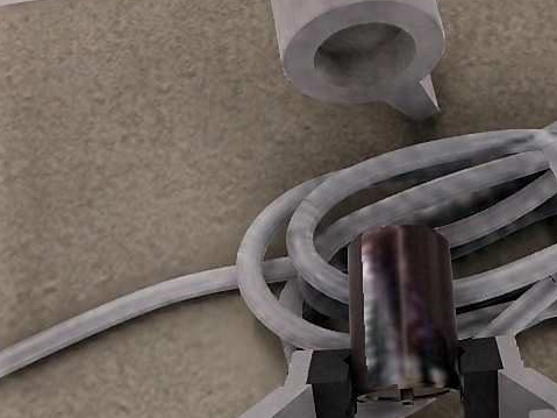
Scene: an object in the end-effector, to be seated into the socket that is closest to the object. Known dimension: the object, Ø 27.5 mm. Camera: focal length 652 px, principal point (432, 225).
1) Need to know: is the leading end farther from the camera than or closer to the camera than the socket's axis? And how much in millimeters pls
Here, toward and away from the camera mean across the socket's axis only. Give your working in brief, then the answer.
Leading end at (398, 241), socket at (365, 57)
Gap along the axis ≈ 56.9 mm
Pushed straight in, it lands at (361, 68)
Its miss has a component of 10.1 px farther from the camera
Scale that way ≈ 2.02 px/mm
Offset = 10.1 / 2.02 = 5.0 mm
So: 5.0 mm farther
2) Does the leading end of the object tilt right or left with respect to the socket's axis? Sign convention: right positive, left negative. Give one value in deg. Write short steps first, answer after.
Leading end at (398, 241)
30 mm back along its center line: (404, 351)
If it were straight, that would be at (421, 349)
The difference has a component of 17.0 px left
At about 3.93 px/mm, that's 17.0 / 3.93 = 4.3 mm
Its rear end leans asin(4.3 / 30) = 8° that way, so its leading end points right
So: 8
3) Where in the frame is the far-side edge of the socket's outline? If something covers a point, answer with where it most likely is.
(371, 86)
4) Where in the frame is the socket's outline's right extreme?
(416, 47)
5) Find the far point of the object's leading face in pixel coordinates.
(402, 257)
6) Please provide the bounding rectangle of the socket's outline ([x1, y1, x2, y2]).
[313, 22, 415, 88]
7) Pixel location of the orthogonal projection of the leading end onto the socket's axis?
(404, 233)
